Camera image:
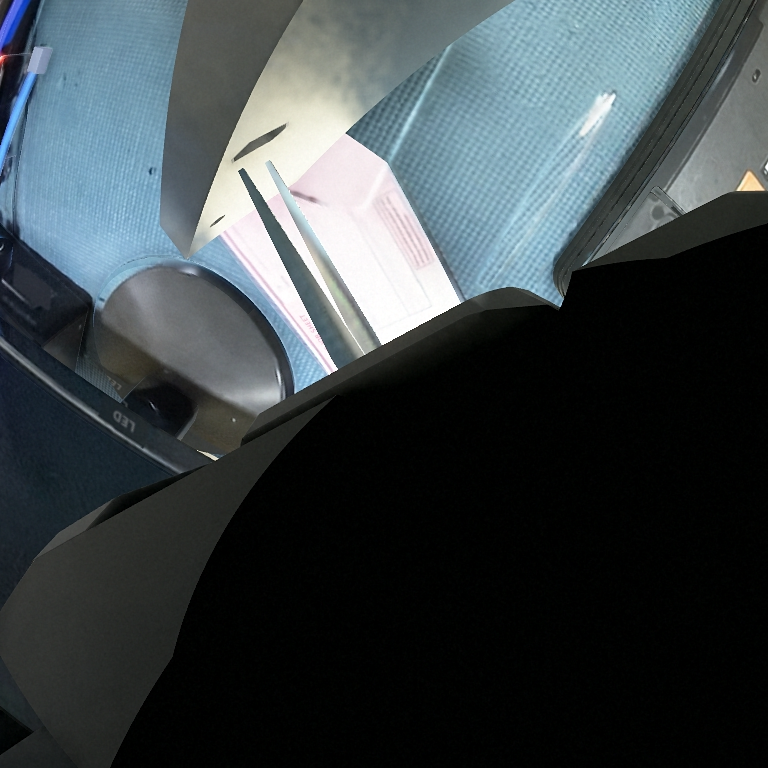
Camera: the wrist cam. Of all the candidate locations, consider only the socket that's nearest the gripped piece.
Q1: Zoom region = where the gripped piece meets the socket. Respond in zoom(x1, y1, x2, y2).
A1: zoom(140, 40, 350, 250)
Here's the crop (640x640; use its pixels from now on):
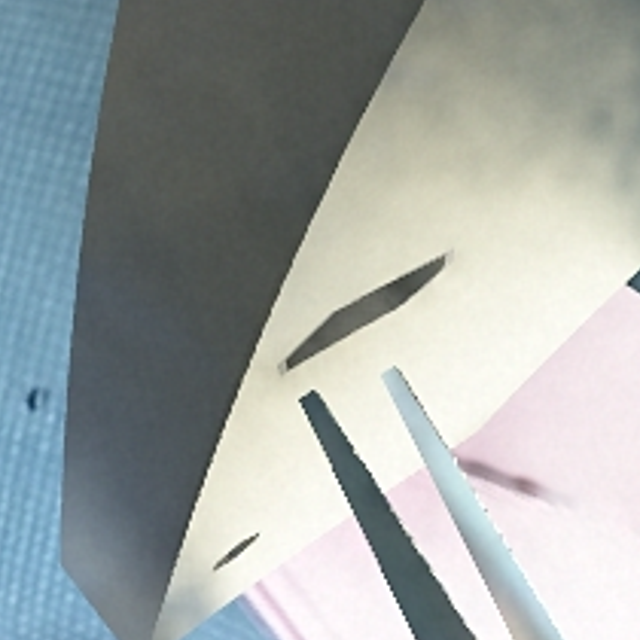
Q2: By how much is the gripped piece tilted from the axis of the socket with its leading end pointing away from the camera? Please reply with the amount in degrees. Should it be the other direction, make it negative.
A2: +15
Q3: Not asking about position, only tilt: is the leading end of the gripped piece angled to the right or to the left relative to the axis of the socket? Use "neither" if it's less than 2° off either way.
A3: Right
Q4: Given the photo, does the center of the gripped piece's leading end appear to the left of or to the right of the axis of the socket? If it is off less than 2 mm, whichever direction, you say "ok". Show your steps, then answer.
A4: Leading end at (348, 381), socket at (366, 310)
Gap along the axis ≈ 4.2 mm
Pushed straight in, it lands at (319, 343)
Its miss has a component of 57.7 px to the left
Scale that way ≈ 12.44 px/mm
Offset = 57.7 / 12.44 = 4.6 mm
Answer: Left
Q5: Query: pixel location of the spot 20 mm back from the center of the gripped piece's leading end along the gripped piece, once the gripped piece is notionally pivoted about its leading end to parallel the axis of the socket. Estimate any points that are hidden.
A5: (488, 568)
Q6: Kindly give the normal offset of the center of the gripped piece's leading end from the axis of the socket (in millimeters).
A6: 4.6 mm
